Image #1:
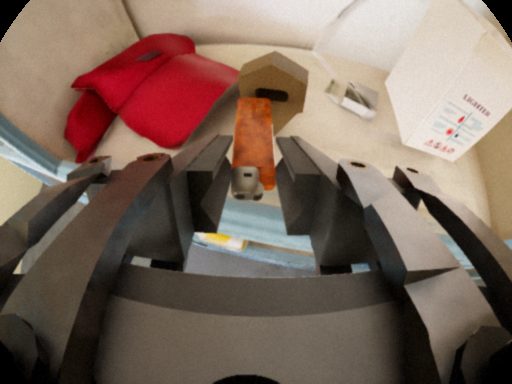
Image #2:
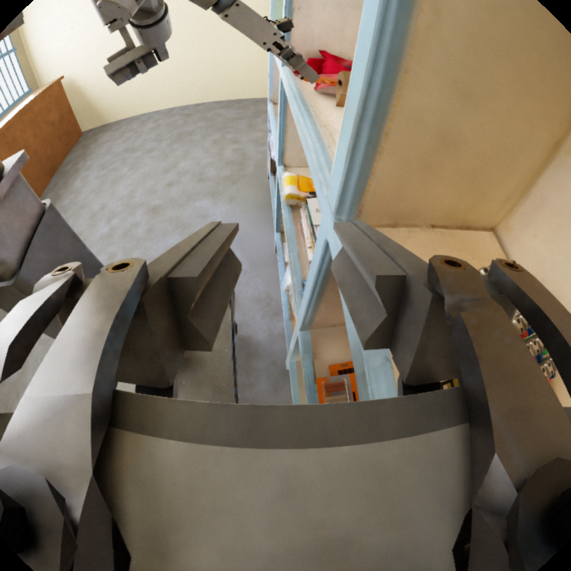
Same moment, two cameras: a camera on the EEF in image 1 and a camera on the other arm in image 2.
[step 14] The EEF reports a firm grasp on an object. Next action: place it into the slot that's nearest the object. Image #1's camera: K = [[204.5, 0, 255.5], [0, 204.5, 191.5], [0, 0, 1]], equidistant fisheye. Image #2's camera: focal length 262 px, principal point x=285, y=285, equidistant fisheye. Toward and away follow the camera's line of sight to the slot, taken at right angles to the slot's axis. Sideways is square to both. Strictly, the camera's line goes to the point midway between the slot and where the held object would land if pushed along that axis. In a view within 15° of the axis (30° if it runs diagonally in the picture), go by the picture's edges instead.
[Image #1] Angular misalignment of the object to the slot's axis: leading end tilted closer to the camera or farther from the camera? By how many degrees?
11° farther
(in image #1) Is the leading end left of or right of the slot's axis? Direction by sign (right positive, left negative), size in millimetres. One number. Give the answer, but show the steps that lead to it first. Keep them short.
Leading end at x=254, y=102, slot at x=271, y=95
Gap along the axis ≈ 7.8 mm
Pushed straight in, it lands at x=256, y=96
Its miss has a component of 14.3 px left
Scale that way ≈ 1.35 px/mm
Offset = 14.3 / 1.35 = 10.6 mm
Answer: -10.6
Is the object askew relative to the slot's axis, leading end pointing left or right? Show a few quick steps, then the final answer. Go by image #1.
Leading end at x=254, y=102
50 mm back along its center line: x=253, y=154
If it were straight, that would be at x=236, y=160
The difference has a component of 15.5 px right
At about 1.7 px/mm, that's 15.5 / 1.7 = 9.1 mm
Its tail end leans asin(9.1 / 50) = 10° that way, so its leading end points left
Answer: Left
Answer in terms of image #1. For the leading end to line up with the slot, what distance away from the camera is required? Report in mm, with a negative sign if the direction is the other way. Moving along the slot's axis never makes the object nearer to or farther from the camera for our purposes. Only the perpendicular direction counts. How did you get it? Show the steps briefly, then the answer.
Image #1: leading end at x=254, y=102, slot at x=271, y=95
Image #2: leading end at x=334, y=81, slot at x=340, y=82
Let g be the gap along the axis, d the offset away from image #1's camera, and s the offset to the right in image #1
s ≈ -10.7 mm
In image #1 it looks 8.9 mm out along the axis: 0.68 g + 0.74 d + 0.04 s = 8.9
In image #2 it looks 11.0 mm out along the axis: 0.95 g + 0.15 d - 0.26 s = 11.0
Solving: g = 7.8 mm, d = 5.4 mm
Answer: -5.4
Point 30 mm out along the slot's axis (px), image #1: x=263, y=124
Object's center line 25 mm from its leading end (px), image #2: x=324, y=80
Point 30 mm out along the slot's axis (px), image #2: x=325, y=81
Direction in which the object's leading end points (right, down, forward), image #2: [0.93, -0.20, 0.30]
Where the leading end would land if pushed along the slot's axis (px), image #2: x=338, y=82
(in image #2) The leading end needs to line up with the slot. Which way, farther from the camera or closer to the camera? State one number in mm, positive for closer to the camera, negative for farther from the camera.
11.9
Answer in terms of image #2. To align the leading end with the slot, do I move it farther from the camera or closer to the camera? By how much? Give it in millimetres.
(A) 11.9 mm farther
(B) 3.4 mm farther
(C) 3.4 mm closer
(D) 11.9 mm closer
D
